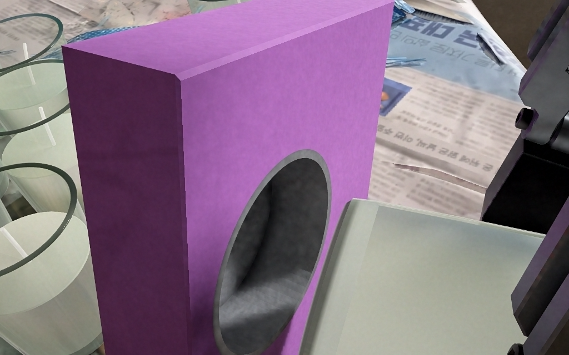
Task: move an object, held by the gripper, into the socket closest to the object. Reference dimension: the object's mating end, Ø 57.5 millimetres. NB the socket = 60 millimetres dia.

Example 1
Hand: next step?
Swing the object's tail end 4° toward the bottom of the picture and 15° toward the viewer, pivoting on its leading end. Move the object 3.2 mm toward the top of the picture and 1.8 mm toward the viewer. Then push it straight in.
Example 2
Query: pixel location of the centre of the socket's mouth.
[280, 256]
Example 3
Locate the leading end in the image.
[322, 285]
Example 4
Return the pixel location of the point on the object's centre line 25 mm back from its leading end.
[409, 313]
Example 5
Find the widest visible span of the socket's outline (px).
209 px
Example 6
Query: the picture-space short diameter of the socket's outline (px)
83 px
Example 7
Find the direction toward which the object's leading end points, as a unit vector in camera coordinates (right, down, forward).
[-0.94, -0.27, 0.18]
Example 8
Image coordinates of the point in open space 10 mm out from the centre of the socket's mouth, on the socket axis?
[310, 268]
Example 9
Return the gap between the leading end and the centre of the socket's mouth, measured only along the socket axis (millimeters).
14.6 mm
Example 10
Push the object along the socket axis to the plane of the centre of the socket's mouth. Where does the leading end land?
[279, 267]
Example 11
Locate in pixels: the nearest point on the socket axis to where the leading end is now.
[325, 274]
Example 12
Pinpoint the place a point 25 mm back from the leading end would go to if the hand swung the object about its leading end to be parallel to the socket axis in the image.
[406, 319]
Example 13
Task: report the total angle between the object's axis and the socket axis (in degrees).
16°
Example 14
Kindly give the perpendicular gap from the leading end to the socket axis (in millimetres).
3.7 mm
